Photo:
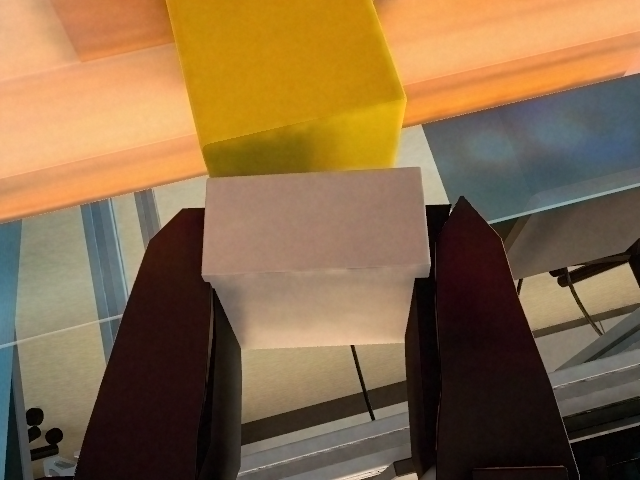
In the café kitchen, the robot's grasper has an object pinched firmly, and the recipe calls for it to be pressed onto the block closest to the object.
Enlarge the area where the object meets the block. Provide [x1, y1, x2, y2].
[110, 20, 480, 390]
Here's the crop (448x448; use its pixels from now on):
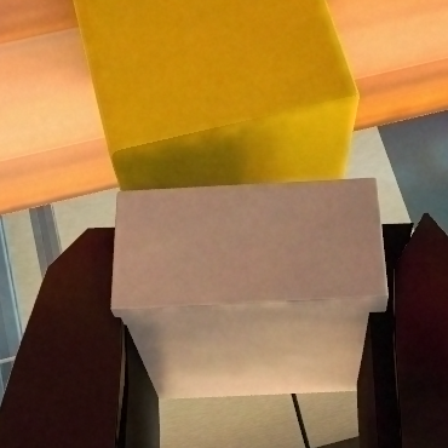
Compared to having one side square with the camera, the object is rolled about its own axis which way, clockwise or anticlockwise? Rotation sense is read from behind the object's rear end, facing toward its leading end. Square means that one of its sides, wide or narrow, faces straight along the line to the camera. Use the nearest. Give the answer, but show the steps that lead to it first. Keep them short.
Across its leading end, its midline runs from [139, 251] to [371, 239]
Square to the camera, that would run from [138, 248] to [370, 242]
So it's rolled about 3° anticlockwise
Answer: Anticlockwise
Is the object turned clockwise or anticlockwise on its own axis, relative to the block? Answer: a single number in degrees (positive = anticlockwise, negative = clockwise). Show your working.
Across its leading end, its midline runs from [139, 251] to [371, 239]
Matched to the block, that would run from [138, 248] to [370, 242]
So it's rolled about 3° anticlockwise
Answer: 3
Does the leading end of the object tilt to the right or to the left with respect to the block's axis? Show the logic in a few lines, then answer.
Leading end at [254, 245]
10 mm back along its center line: [256, 319]
If it were straight, that would be at [275, 319]
The difference has a component of 18.6 px to the left
At about 8.37 px/mm, that's 18.6 / 8.37 = 2.2 mm
Its rear end leans asin(2.2 / 10) = 13° that way, so its leading end points to the right
Answer: Right
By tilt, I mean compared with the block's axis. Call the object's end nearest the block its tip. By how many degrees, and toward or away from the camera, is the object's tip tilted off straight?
7 degrees, away from the camera.
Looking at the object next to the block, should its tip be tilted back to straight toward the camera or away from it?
Its tip should be tilted back toward the camera.
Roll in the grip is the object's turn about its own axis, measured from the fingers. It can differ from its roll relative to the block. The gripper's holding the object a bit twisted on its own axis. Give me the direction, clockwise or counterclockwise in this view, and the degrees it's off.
Counterclockwise, 2°
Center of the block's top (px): [240, 184]
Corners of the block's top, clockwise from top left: [107, 155], [364, 95], [342, 207], [139, 256]
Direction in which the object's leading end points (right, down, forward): [-0.02, -0.89, 0.45]
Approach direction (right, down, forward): [-0.26, -0.90, 0.36]
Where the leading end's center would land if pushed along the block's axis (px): [237, 185]
